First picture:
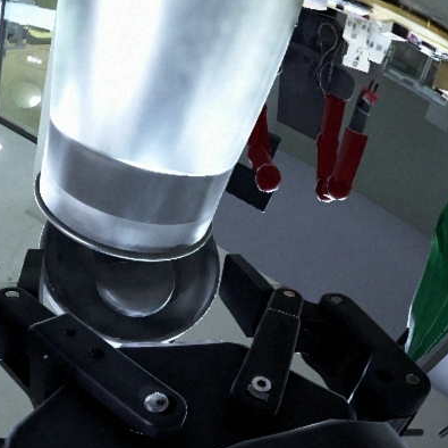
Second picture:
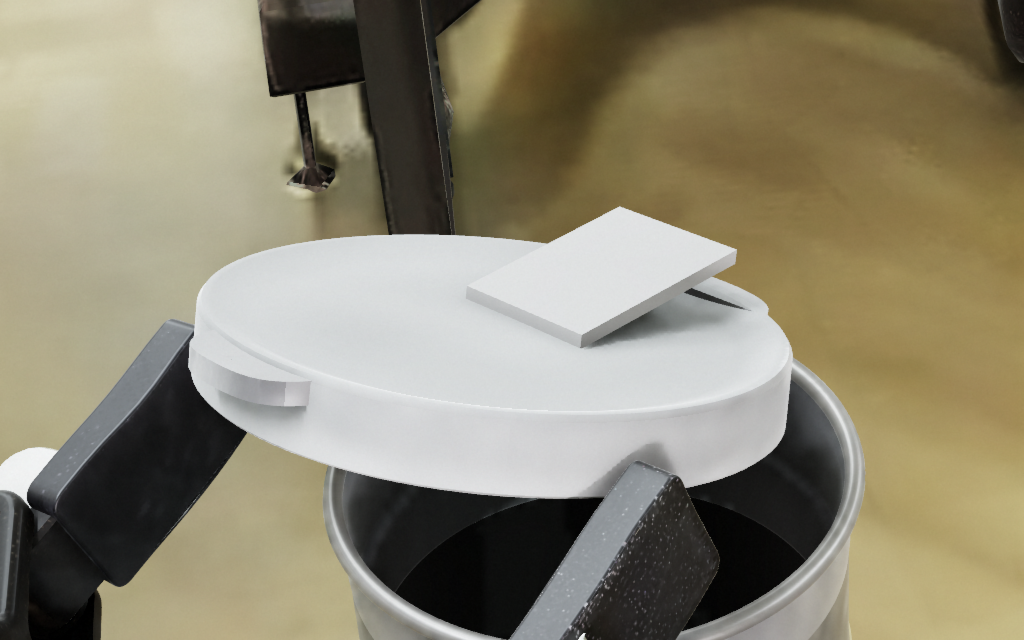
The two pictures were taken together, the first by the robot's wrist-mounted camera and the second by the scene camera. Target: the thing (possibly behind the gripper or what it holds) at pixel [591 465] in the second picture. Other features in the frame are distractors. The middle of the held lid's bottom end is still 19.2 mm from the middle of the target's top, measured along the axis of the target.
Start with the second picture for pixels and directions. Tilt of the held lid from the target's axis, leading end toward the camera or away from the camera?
Toward
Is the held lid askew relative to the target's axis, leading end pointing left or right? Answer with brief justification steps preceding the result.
Leading end at (488, 396)
20 mm back along its center line: (501, 265)
If it were straight, that would be at (476, 285)
The difference has a component of 26.4 px right
At about 6.98 px/mm, that's 26.4 / 6.98 = 3.8 mm
Its rear end leans asin(3.8 / 20) = 11° that way, so its leading end points left
So: Left
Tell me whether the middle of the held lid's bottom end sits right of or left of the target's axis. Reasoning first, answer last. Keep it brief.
Leading end at (488, 396), target at (591, 465)
Gap along the axis ≈ 19.2 mm
Pushed straight on, it lands at (499, 495)
Its miss has a component of 94.2 px left
Scale that way ≈ 6.58 px/mm
Offset = 94.2 / 6.58 = 14.3 mm
So: Left
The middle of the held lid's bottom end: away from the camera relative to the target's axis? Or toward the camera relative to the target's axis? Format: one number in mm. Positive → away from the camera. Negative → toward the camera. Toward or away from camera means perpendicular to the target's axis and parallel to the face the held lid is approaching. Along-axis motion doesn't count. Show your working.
The second picture: leading end at (488, 396), target at (591, 465)
The first picture: leading end at (134, 251), target at (125, 198)
Let g be the gap along the axis, d the offset away from the second picture's camera, and s the offset to the right in the second picture
s ≈ -14.3 mm
In the second picture it looks 11.3 mm out along the axis: 0.77 g + 0.64 d + 0.02 s = 11.3
In the first picture it looks 22.1 mm out along the axis: 0.86 g - 0.46 d - 0.23 s = 22.1
Solving: g = 19.2 mm, d = -5.0 mm
So: -5.0
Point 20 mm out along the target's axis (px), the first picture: (115, 232)
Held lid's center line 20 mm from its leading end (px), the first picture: (125, 269)
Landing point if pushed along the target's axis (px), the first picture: (145, 218)
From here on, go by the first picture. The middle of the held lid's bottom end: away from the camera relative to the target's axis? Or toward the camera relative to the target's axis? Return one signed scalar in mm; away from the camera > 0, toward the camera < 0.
-10.6
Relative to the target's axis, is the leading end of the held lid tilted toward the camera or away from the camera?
Toward
